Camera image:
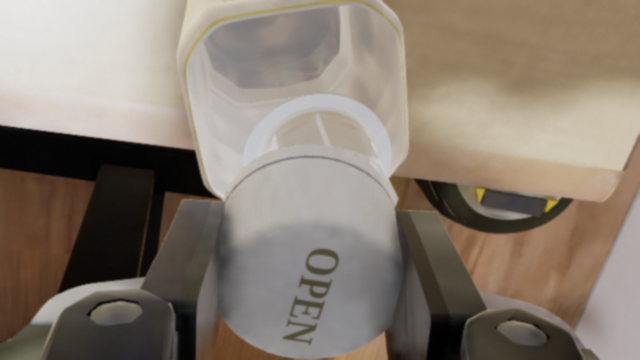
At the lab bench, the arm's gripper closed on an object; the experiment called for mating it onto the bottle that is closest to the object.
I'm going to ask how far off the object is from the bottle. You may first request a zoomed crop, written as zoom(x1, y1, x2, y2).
zoom(130, 20, 470, 360)
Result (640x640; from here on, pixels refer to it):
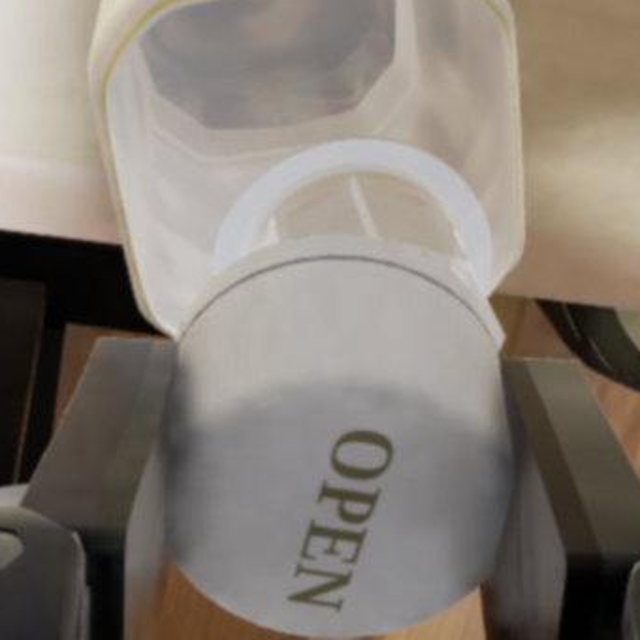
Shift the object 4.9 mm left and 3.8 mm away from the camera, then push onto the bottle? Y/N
No. That move goes the wrong way. Swing the object's back end 8 deg right and 4 deg toward the camera, pivoting on its leading end. Move the object 4.9 mm right and 3.8 mm away from the camera. Then push it straight on.
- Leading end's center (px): [335, 371]
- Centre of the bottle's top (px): [381, 351]
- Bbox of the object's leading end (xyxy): [172, 231, 497, 492]
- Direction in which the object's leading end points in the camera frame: [-0.02, -0.55, 0.84]
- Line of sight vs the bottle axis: 31 deg
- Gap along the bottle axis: 7.7 mm
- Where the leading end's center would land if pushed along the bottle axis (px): [326, 333]
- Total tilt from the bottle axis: 9 deg
